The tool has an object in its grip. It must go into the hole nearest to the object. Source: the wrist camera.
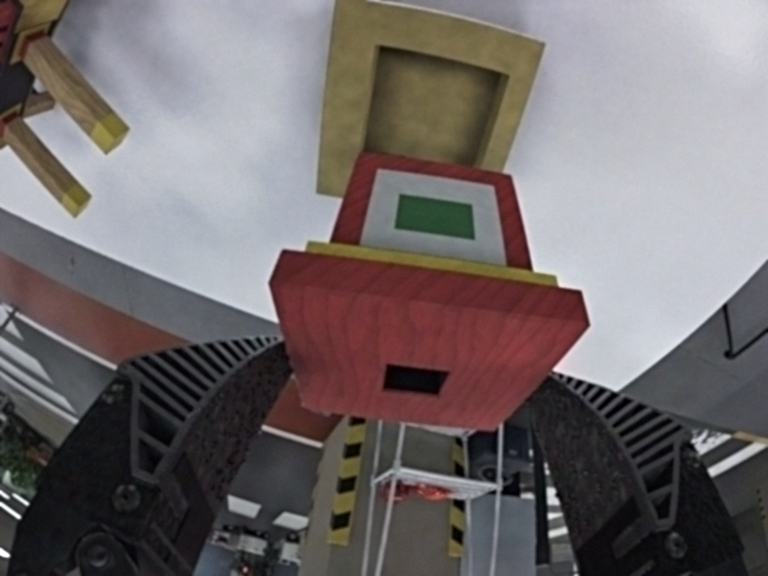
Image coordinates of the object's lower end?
(425, 220)
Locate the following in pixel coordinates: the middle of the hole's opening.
(429, 118)
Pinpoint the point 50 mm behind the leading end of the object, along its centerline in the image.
(418, 328)
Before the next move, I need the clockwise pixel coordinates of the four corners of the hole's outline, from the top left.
(375, 44), (510, 74), (474, 187), (357, 162)
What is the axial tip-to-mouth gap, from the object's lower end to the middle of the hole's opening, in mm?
36.2 mm
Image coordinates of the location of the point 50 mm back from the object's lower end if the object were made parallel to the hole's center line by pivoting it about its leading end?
(419, 315)
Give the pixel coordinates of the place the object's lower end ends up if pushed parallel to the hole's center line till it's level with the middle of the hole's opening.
(427, 178)
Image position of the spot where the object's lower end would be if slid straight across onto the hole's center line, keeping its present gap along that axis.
(428, 149)
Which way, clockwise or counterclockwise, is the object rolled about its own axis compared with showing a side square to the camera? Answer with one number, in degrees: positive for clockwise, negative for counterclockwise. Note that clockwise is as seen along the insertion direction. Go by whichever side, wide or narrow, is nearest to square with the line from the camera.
5.8
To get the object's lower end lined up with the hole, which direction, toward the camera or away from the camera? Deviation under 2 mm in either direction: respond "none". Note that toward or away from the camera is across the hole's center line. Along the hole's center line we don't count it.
Toward
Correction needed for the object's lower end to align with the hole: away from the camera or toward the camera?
Toward
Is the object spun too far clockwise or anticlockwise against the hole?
anticlockwise
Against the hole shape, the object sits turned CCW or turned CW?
CCW
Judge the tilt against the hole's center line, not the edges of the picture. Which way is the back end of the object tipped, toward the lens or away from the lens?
Away from the lens
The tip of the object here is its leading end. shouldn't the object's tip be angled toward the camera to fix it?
no
